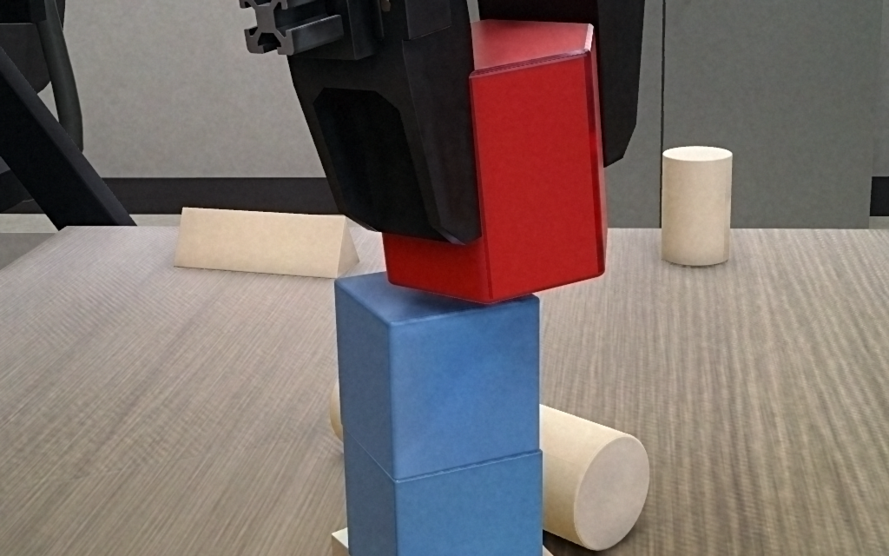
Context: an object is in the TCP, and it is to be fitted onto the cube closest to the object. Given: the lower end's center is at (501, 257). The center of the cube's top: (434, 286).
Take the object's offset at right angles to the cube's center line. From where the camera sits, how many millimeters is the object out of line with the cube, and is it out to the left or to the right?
12.7 mm, to the right
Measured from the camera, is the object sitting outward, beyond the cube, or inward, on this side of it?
Inward
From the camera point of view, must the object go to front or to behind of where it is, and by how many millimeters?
To behind, 1.0 mm
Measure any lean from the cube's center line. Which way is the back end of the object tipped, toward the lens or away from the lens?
Toward the lens
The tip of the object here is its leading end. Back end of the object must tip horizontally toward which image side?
Right
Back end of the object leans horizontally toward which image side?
Left
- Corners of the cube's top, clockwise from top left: (331, 278), (473, 255), (543, 295), (388, 322)
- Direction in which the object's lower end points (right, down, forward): [0.10, 0.93, 0.37]
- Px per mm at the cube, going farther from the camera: 1.6
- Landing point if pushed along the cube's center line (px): (501, 286)
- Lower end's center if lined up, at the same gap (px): (433, 258)
